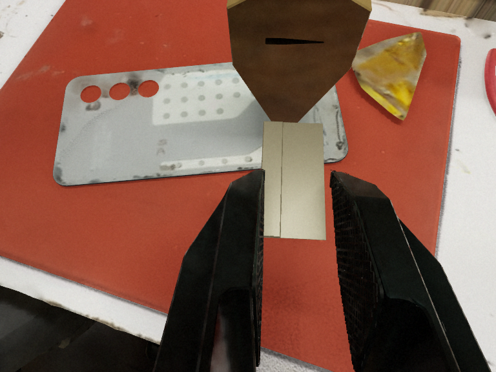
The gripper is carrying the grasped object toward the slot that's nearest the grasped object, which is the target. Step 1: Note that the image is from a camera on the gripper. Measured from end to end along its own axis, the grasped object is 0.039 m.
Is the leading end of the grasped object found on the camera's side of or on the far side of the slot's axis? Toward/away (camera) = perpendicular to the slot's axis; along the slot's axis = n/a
Far side
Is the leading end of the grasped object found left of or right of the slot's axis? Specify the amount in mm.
0 mm
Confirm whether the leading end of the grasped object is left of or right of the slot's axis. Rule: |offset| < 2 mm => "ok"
ok
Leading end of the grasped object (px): [292, 122]
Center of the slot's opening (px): [294, 41]
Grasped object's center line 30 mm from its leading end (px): [292, 208]
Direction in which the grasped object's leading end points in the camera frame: [0.06, -0.92, 0.38]
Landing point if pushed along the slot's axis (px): [293, 45]
